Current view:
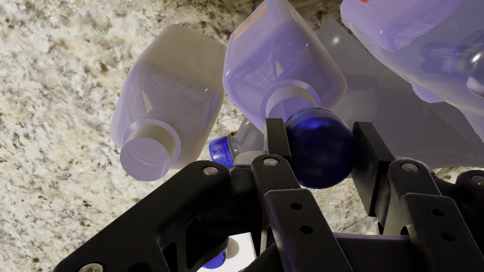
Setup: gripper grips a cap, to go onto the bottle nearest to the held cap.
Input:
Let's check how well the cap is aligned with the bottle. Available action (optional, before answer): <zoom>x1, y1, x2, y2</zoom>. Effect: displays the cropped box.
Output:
<zoom>250, 80, 380, 210</zoom>
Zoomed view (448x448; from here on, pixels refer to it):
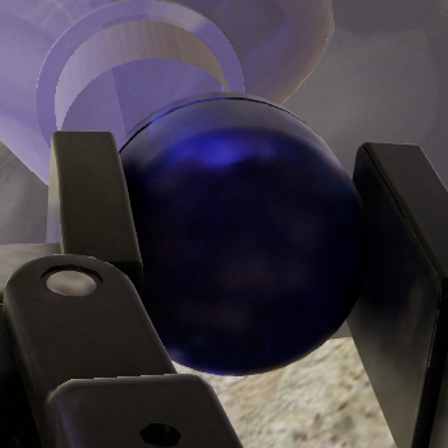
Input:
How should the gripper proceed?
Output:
Tilt the cap's back end 8° to the far side, pivoting on its leading end. Move the cap 5.9 mm left. Then slide it straight on.
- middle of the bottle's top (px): (151, 144)
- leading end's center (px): (217, 210)
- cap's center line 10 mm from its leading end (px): (229, 237)
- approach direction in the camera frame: [0.01, -0.44, 0.90]
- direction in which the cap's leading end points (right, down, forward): [0.02, -0.31, 0.95]
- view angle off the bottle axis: 25°
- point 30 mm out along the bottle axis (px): (177, 246)
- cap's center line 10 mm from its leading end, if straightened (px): (230, 249)
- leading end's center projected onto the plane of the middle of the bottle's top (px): (191, 131)
